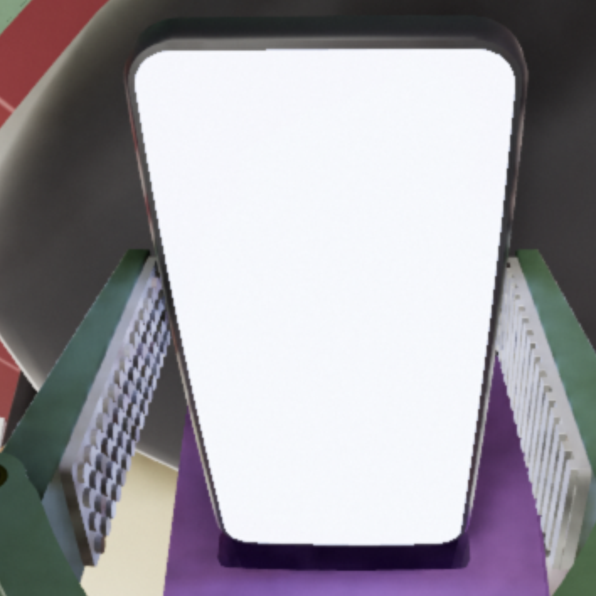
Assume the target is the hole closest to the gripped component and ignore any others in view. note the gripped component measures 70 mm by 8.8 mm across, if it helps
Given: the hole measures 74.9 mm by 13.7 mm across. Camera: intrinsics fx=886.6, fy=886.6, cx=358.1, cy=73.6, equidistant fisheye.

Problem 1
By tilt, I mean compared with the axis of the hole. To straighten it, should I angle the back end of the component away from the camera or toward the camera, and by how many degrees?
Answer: Toward the camera, 8 degrees
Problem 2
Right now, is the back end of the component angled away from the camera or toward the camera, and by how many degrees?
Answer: Away from the camera, 8 degrees
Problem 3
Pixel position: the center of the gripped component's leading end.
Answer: (343, 536)
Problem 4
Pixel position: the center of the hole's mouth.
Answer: (343, 549)
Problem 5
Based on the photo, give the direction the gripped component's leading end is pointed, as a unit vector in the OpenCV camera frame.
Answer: [0.01, 0.86, 0.50]
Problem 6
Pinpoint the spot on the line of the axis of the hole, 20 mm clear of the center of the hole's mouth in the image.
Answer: (342, 525)
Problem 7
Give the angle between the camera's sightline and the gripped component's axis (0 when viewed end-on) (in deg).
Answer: 30
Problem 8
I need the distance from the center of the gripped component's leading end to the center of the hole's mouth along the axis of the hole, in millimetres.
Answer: 11.4
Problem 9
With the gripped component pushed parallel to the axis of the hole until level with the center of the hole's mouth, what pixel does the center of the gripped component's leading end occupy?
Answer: (344, 550)
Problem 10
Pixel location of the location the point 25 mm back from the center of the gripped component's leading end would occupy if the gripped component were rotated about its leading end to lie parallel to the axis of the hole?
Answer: (341, 502)
